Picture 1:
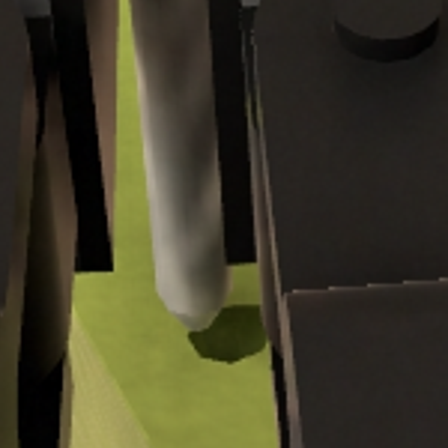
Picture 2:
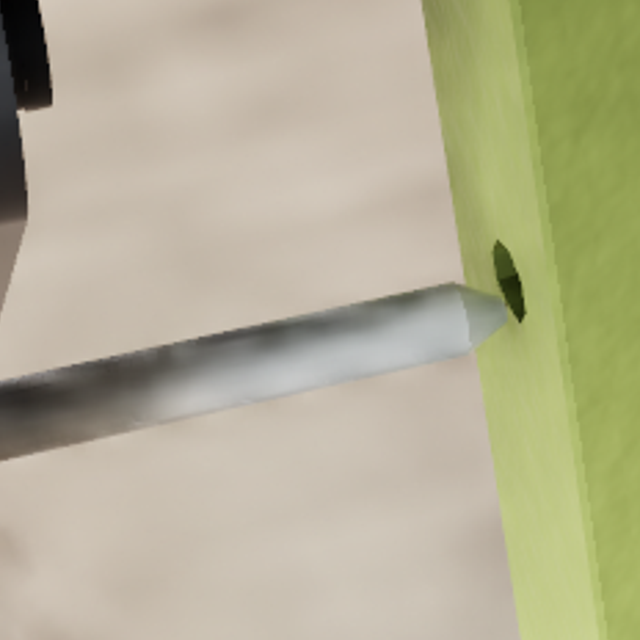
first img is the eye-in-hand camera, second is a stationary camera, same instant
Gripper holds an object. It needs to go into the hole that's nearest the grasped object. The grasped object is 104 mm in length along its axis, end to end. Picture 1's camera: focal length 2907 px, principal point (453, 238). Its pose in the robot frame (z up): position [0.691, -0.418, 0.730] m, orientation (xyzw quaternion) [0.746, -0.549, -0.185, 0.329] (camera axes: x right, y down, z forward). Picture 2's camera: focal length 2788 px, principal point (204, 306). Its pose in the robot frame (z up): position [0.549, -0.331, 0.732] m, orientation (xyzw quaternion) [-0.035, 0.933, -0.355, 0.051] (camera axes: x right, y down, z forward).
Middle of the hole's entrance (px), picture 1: (230, 331)
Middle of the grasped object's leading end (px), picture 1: (197, 321)
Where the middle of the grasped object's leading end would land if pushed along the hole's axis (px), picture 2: (520, 303)
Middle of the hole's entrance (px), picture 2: (508, 281)
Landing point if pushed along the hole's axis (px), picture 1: (200, 334)
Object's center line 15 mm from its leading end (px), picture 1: (185, 162)
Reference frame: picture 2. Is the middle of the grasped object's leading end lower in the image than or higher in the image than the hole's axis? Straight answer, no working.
Lower
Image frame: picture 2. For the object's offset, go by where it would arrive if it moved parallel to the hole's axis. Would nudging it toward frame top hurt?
No
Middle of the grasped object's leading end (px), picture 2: (503, 309)
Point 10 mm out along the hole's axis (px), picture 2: (374, 321)
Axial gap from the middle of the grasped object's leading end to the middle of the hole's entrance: 1.3 mm
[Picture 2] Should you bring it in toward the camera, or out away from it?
Out away from it
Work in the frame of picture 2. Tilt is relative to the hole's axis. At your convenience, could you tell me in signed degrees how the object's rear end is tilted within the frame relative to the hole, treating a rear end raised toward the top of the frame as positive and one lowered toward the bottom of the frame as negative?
+4°
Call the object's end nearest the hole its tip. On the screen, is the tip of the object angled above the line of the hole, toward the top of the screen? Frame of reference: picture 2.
No
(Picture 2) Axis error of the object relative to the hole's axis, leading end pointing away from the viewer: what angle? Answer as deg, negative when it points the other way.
-3
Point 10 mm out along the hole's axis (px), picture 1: (211, 229)
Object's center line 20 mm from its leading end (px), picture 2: (222, 371)
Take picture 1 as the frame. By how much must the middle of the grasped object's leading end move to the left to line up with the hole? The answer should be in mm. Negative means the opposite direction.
-2.1
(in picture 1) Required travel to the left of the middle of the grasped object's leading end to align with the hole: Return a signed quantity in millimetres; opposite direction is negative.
-2.1
